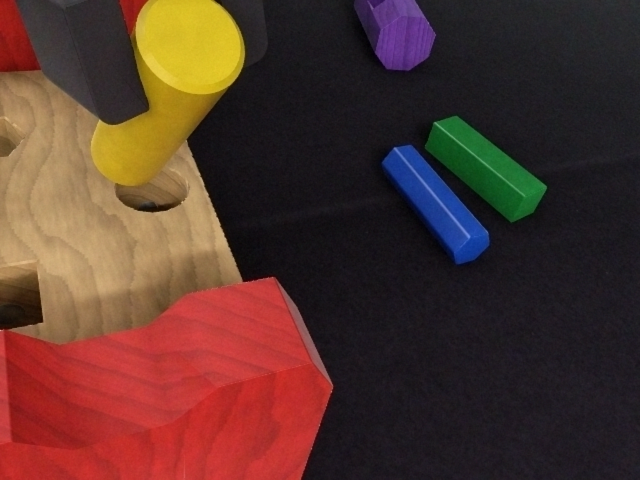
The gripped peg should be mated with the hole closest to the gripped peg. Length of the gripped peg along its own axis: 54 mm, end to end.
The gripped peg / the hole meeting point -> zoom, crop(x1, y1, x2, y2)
crop(0, 0, 320, 320)
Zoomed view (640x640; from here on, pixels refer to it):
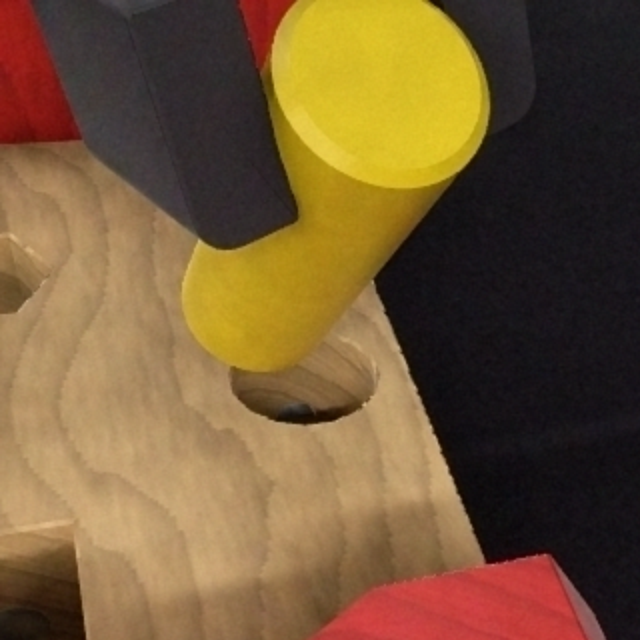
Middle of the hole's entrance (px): (304, 375)
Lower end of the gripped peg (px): (256, 304)
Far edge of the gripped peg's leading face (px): (262, 238)
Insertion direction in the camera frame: [-0.17, 0.70, 0.70]
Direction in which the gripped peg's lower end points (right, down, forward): [-0.45, 0.17, 0.88]
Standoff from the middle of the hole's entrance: 0.0102 m
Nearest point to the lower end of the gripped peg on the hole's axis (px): (302, 305)
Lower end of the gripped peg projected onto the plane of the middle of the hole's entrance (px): (261, 375)
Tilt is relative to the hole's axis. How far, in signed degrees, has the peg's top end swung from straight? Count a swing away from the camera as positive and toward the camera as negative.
-34.9°
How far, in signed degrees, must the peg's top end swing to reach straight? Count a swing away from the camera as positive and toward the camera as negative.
+34.9°
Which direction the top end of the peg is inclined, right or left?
It is inclined to the right.
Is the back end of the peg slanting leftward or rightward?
It slants rightward.
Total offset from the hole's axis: 0.0049 m
